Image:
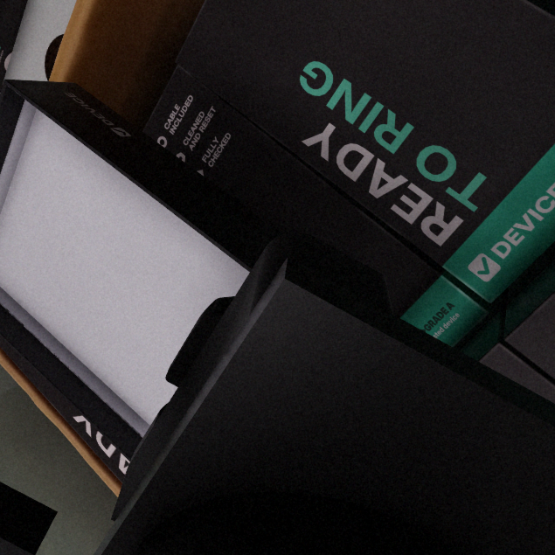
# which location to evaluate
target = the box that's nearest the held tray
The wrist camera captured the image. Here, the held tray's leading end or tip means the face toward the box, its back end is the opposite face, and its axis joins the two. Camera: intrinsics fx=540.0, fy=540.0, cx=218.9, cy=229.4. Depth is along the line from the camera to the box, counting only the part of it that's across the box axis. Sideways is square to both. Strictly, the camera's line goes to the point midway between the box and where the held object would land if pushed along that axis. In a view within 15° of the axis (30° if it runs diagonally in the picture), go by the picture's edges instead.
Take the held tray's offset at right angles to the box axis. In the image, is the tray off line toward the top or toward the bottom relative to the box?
Toward the bottom
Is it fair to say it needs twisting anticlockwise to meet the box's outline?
No
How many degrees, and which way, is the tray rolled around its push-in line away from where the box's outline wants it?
4.2° counterclockwise.
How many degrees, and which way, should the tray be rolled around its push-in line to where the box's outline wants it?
4.2° clockwise.
